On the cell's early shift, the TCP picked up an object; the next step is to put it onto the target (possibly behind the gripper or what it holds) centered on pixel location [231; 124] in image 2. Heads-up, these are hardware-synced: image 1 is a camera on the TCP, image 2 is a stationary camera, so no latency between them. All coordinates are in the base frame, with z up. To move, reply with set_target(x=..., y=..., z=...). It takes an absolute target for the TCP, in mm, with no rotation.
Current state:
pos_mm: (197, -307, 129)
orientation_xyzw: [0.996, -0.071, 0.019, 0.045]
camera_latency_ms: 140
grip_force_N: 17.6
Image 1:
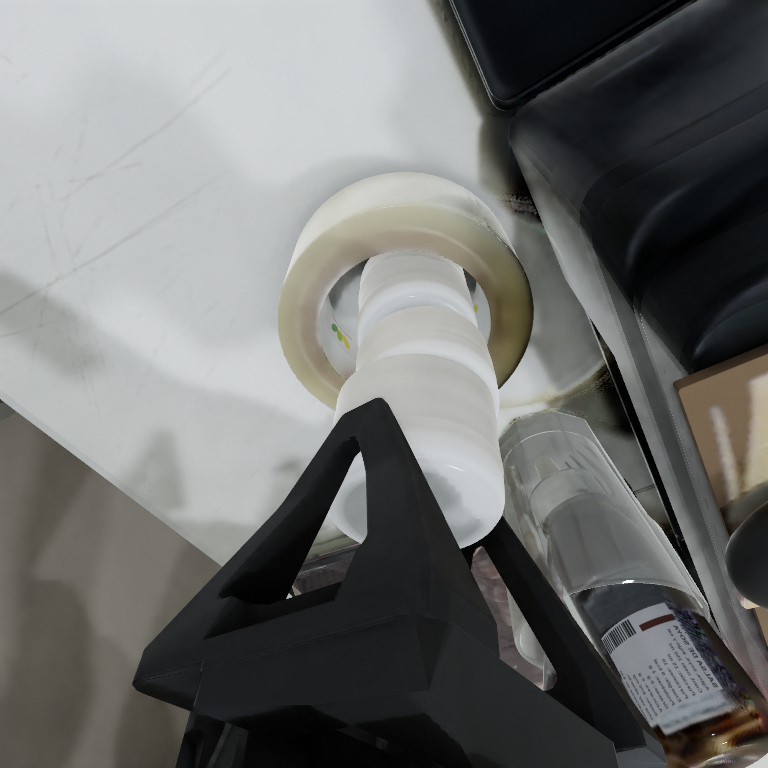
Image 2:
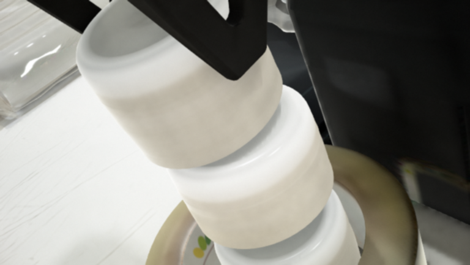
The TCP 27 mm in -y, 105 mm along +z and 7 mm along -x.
set_target(x=190, y=-334, z=234)
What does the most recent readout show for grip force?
17.6 N
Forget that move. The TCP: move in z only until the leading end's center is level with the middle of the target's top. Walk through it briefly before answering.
Now at (197, -307, 129)
Move by (0, 0, -6)
x: 197 + 0 = 197
y: -307 + 0 = -307
z: 129 - 6 = 123
Answer: set_target(x=197, y=-307, z=123)
